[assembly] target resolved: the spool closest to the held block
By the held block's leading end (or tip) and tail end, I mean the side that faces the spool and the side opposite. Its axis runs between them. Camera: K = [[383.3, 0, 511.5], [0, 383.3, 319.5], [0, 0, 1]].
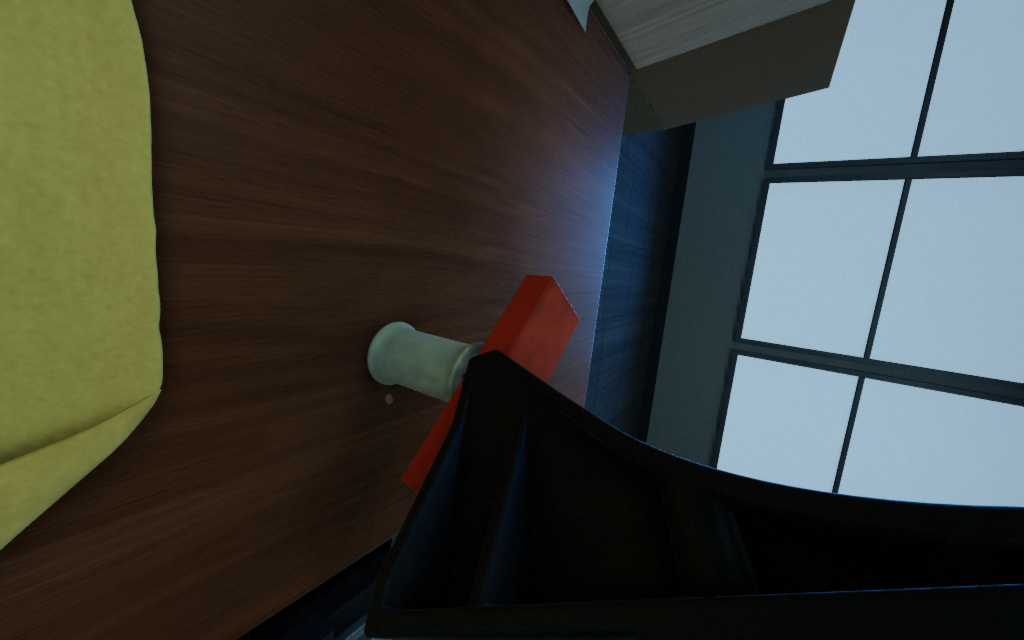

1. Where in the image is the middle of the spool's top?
[477, 378]

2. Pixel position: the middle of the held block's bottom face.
[490, 383]

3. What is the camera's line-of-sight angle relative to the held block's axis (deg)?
48 degrees

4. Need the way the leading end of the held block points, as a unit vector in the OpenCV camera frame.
[-0.74, -0.13, 0.67]

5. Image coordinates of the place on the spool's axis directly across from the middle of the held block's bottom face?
[491, 383]

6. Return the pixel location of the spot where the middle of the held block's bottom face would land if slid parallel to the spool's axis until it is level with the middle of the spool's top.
[476, 379]

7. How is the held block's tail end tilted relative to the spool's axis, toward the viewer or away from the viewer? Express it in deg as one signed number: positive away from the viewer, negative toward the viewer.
-9

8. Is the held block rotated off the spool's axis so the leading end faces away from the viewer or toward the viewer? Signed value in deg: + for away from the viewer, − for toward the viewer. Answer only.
+9
